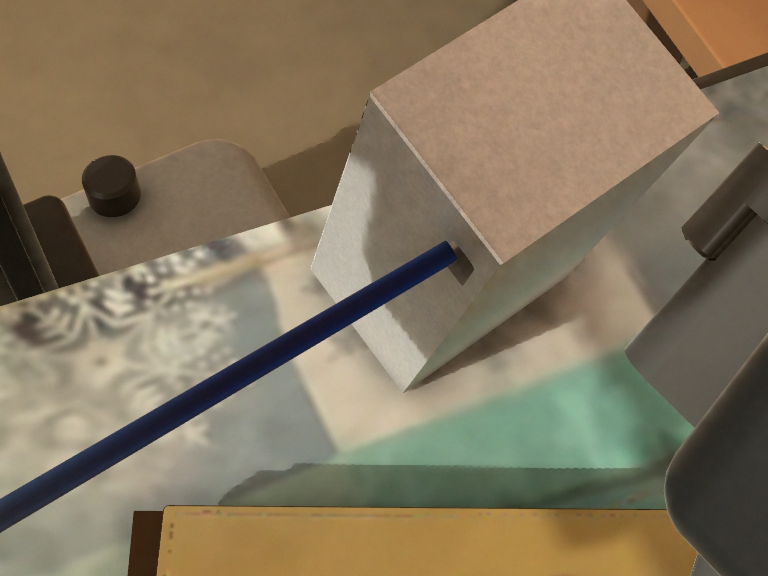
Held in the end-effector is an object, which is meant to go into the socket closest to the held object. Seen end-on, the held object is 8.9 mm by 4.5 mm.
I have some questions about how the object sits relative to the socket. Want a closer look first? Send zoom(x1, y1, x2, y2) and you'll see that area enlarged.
zoom(300, 140, 540, 380)
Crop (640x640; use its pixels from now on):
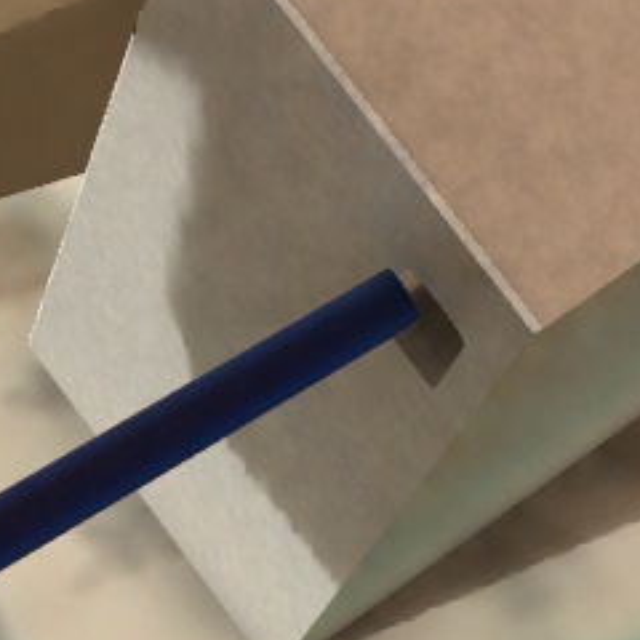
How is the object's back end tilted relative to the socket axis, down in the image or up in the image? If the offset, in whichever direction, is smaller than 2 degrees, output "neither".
up
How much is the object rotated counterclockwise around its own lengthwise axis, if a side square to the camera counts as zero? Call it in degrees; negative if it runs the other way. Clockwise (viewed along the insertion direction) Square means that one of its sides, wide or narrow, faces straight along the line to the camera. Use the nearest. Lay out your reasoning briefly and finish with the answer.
Across its leading end, its midline runs from (363, 281) to (395, 335)
Square to the camera, that would run from (363, 281) to (395, 335)
So it's rolled about 0°
=> 0
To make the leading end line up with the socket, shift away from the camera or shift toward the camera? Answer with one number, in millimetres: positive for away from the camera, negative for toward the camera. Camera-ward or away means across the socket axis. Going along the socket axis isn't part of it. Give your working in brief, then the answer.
Leading end at (379, 308), socket at (420, 328)
Gap along the axis ≈ 3.1 mm
Pushed straight in, it lands at (412, 285)
Its miss has a component of 17.6 px toward the camera
Scale that way ≈ 5.05 px/mm
Offset = 17.6 / 5.05 = 3.5 mm
=> 3.5
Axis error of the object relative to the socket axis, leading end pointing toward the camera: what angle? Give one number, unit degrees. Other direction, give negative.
-12
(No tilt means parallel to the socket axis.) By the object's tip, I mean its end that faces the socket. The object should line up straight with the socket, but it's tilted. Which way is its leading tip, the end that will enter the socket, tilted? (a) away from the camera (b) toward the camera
a
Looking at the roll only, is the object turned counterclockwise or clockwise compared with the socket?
clockwise
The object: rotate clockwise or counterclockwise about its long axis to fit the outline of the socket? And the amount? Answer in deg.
counterclockwise, 11 degrees
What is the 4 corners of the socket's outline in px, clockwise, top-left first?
(407, 262), (468, 341), (433, 391), (374, 315)
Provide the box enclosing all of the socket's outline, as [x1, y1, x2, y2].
[374, 262, 468, 391]
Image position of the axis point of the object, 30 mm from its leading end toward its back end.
(55, 498)
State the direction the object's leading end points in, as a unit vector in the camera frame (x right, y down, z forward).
[0.75, -0.44, 0.50]
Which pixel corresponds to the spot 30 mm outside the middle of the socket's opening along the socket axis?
(90, 555)
